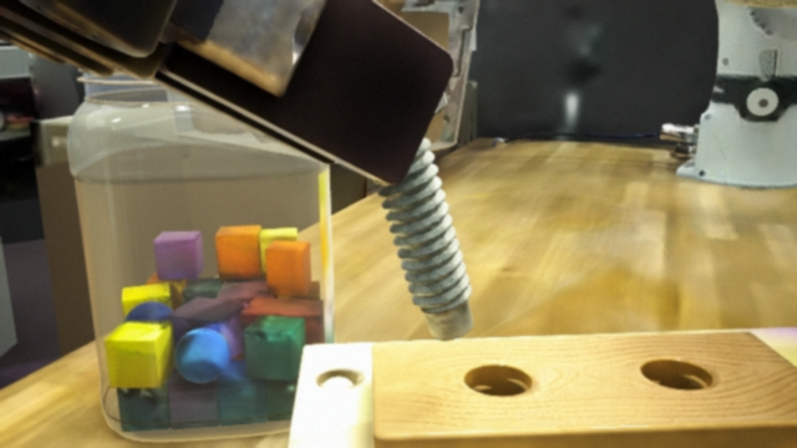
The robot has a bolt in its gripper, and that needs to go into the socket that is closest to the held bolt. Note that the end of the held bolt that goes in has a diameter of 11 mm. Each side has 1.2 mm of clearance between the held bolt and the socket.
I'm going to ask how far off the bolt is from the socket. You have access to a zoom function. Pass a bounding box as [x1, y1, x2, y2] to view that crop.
[240, 68, 620, 448]
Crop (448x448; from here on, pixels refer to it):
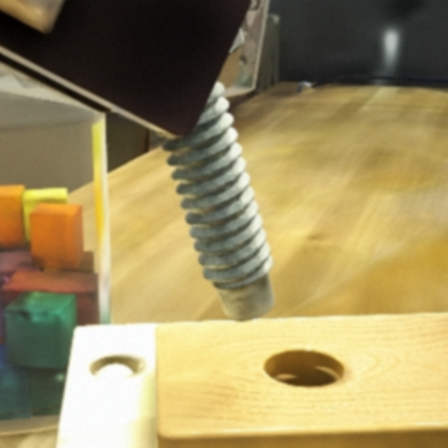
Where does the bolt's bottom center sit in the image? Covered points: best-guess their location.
[250, 309]
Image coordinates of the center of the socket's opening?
[303, 366]
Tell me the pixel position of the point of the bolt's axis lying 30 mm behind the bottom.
[198, 138]
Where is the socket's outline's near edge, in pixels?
[304, 386]
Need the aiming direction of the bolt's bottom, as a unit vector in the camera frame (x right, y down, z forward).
[0.28, 0.90, 0.33]
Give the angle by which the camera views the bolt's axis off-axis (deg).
61°
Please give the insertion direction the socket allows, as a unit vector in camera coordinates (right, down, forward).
[0.01, 0.97, 0.26]
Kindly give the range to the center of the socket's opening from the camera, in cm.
14.6 cm
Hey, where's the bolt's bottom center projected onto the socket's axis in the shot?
[305, 298]
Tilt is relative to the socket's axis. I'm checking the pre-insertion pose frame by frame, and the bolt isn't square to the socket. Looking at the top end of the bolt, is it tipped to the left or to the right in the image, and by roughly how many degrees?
To the left, about 15°
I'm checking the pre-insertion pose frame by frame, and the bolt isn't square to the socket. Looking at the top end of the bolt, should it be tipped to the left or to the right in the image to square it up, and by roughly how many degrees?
To the right, about 15°
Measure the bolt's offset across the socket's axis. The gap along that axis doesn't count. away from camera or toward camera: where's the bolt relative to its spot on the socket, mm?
toward camera, 5 mm
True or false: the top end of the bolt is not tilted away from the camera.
True
